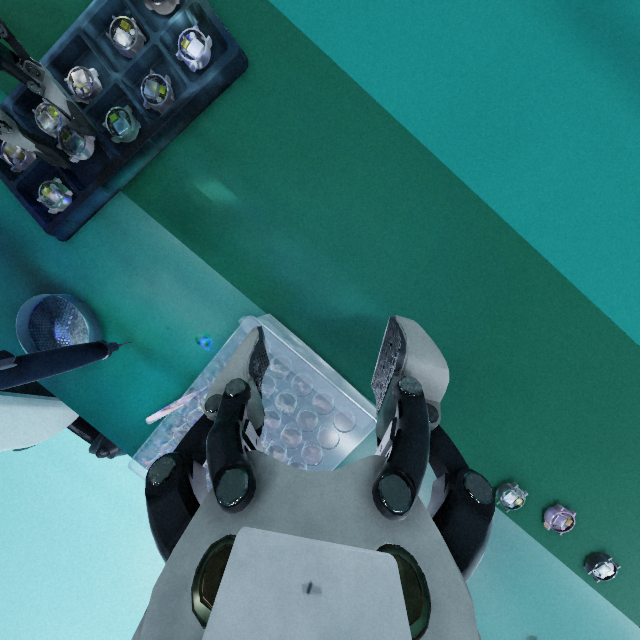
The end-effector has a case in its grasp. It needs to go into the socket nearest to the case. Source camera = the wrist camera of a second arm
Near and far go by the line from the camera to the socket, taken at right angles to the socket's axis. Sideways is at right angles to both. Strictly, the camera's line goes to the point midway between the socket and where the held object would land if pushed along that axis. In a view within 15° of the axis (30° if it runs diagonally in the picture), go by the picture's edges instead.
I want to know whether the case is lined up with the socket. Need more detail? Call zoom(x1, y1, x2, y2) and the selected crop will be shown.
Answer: zoom(30, 70, 190, 230)
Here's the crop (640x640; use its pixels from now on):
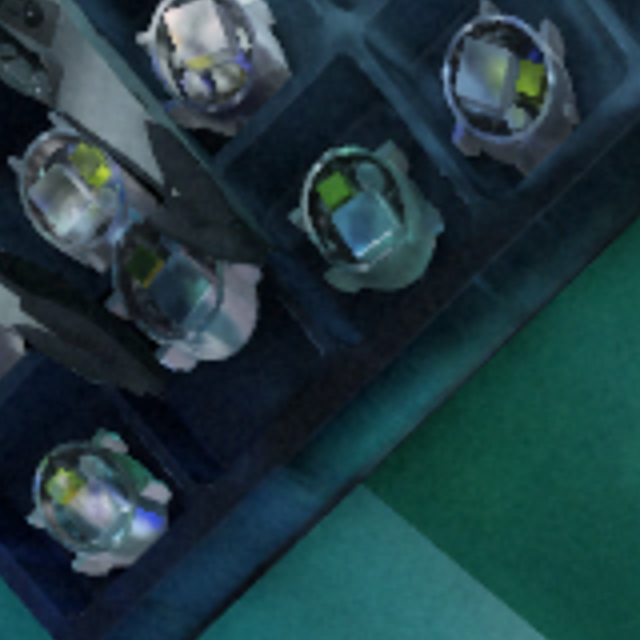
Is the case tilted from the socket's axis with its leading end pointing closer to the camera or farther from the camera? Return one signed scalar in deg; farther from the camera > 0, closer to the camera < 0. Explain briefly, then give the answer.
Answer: If it were straight, the case would be seen about 53° from end-on
It's seen about 54° from end-on
Its back end leans 54 - 53 = 1° farther from the camera, so its leading end points closer to the camera
Answer: -1
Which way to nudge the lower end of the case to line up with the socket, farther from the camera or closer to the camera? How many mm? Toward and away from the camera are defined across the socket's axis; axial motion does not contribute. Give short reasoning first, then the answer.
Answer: Leading end at (206, 300), socket at (200, 347)
Gap along the axis ≈ 7.2 mm
Pushed straight in, it lands at (233, 316)
Its miss has a component of 19.8 px closer to the camera
Scale that way ≈ 3.21 px/mm
Offset = 19.8 / 3.21 = 6.2 mm
Answer: 6.2 mm farther
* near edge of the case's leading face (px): (257, 330)
